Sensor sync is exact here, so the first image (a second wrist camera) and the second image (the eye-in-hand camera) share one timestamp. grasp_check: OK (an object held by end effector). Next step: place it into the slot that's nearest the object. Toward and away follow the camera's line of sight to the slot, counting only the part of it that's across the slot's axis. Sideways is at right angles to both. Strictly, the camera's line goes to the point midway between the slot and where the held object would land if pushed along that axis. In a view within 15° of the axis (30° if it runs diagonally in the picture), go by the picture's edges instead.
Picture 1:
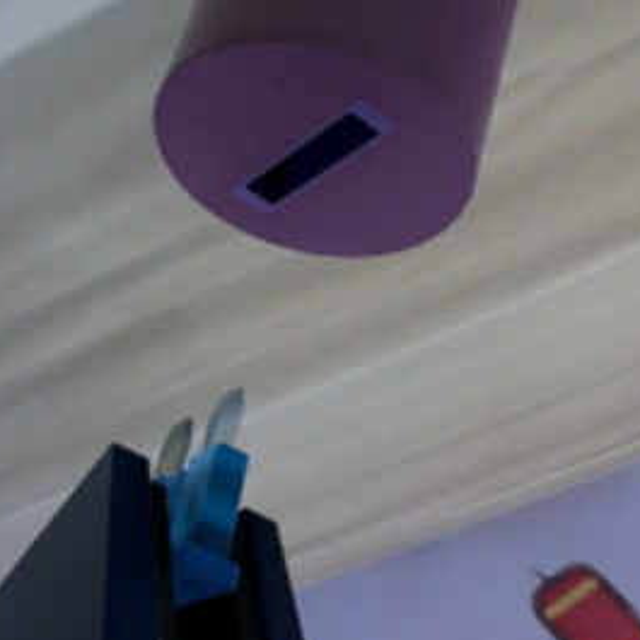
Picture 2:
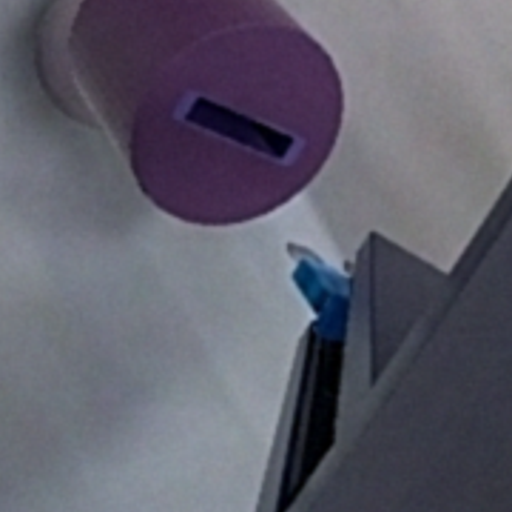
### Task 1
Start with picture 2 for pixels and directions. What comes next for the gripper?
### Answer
Swing the object's rear end 3 deg away from the viewer, pivoting on its leading end. Twist it 3 deg clockwise, as seen from its rear end. Shift the object 2 mm to the right and 2 mm toward the viewer. Then guide it straight in.
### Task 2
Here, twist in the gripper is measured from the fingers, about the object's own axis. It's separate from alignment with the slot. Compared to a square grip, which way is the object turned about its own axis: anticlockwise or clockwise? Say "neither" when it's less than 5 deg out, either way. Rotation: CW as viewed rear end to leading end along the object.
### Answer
neither
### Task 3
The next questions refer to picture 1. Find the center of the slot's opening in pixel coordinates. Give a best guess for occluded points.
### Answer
[308, 161]
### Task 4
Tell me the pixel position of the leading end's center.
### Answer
[205, 409]
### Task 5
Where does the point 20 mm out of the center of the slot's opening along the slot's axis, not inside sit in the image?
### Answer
[258, 327]
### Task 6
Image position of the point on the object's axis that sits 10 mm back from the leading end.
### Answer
[179, 505]
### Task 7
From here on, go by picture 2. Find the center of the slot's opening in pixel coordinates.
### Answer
[240, 129]
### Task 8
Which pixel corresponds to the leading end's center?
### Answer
[326, 256]
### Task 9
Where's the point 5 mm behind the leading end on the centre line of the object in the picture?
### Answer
[342, 276]
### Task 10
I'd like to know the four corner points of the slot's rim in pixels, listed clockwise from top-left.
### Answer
[198, 96], [295, 138], [281, 160], [183, 119]
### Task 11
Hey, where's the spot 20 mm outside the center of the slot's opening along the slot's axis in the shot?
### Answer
[298, 200]
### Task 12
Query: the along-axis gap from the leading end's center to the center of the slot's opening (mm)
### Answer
30
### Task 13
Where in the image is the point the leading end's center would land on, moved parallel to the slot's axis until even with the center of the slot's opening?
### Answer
[236, 144]
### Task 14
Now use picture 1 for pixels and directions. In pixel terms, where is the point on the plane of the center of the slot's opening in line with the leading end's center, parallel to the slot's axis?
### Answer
[286, 153]
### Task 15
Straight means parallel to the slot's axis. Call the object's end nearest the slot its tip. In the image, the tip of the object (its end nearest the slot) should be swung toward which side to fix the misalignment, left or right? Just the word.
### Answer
right
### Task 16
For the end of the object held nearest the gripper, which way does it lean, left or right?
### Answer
right
